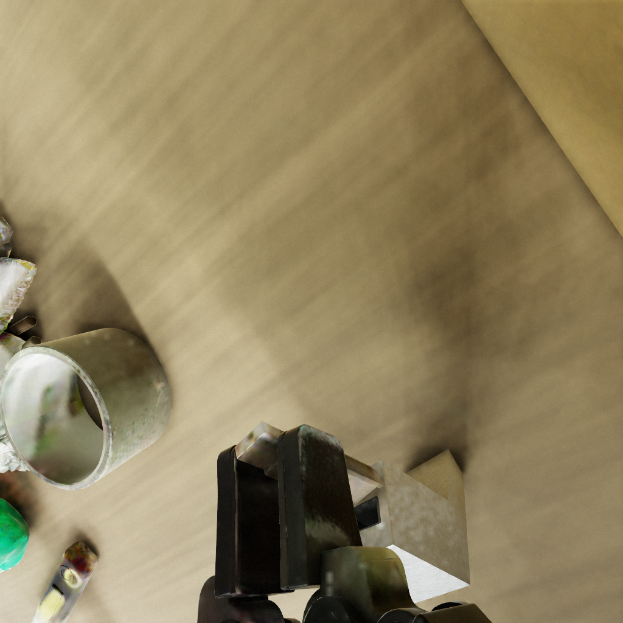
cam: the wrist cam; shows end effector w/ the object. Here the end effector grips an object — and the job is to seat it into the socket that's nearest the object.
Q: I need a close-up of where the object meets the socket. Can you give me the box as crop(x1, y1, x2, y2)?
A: crop(250, 360, 470, 580)
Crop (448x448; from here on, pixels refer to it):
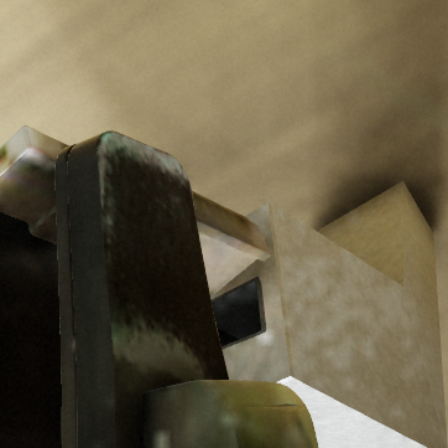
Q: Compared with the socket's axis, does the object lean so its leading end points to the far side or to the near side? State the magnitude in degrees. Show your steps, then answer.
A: If it were straight, the object would be seen about 49° from end-on
It's seen about 38° from end-on
Its rear end leans 49 - 38 = 11° to the near side, so its leading end points to the far side
=> Far side, 11 deg
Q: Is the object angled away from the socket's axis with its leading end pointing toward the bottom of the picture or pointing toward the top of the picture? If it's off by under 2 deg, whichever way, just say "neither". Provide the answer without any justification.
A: Up
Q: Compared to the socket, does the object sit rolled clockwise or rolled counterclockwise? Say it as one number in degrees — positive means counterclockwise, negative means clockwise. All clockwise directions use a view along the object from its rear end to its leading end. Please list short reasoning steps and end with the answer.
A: Across its leading end, its midline runs from (201, 287) to (263, 236)
Matched to the socket, that would run from (198, 277) to (267, 246)
So it's rolled about 14° counterclockwise
=> +14
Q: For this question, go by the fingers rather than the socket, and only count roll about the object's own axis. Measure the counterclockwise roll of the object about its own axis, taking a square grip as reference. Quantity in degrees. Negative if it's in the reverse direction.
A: +16
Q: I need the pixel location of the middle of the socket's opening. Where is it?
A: (223, 321)
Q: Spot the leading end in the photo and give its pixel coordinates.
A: (232, 262)
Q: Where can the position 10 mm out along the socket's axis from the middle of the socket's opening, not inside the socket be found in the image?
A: (181, 299)
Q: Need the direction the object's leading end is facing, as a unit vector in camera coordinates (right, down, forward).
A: [0.67, 0.50, 0.55]
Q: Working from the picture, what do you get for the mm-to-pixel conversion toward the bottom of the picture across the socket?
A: 6.4
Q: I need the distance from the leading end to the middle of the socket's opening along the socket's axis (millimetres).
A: 3.1 mm
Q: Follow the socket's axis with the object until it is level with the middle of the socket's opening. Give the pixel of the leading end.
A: (244, 269)
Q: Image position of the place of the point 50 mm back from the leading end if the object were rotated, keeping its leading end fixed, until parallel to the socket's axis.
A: (2, 129)
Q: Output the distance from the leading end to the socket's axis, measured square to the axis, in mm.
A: 9.0 mm
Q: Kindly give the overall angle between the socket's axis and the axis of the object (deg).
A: 11 deg
